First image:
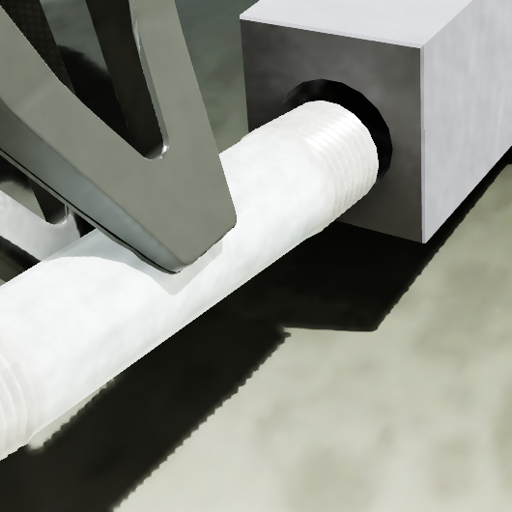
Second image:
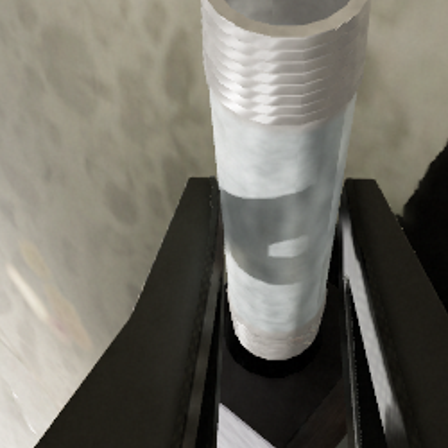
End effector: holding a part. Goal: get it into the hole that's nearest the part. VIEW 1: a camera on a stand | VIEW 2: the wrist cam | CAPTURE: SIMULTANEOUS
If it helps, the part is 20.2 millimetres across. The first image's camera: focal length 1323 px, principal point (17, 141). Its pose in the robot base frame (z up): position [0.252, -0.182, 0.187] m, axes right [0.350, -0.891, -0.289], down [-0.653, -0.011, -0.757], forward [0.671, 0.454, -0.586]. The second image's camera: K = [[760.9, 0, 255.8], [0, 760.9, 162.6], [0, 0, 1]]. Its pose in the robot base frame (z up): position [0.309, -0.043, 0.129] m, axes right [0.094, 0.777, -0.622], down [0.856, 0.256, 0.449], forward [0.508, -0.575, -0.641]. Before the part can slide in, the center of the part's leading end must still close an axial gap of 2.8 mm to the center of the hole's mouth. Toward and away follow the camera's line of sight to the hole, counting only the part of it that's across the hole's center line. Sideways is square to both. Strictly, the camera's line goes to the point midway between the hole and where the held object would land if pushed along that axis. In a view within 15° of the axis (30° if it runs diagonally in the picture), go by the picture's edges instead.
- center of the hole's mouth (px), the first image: (333, 136)
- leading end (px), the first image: (329, 152)
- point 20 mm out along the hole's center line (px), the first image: (275, 190)
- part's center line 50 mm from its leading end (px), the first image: (145, 273)
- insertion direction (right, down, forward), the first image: [0.63, -0.45, 0.63]
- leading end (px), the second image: (276, 317)
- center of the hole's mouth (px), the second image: (273, 330)
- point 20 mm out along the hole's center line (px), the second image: (274, 283)
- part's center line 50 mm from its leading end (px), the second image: (279, 201)
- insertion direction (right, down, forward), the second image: [0.01, 0.64, 0.77]
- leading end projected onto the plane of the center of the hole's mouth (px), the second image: (276, 323)
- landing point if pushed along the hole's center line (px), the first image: (337, 144)
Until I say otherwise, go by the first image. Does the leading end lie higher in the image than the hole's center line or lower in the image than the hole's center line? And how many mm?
lower, 1.5 mm
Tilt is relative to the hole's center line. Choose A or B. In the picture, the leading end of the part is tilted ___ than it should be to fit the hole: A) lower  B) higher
A
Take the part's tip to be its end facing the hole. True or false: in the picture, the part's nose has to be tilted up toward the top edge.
True
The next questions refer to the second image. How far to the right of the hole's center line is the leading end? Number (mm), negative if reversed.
0.5
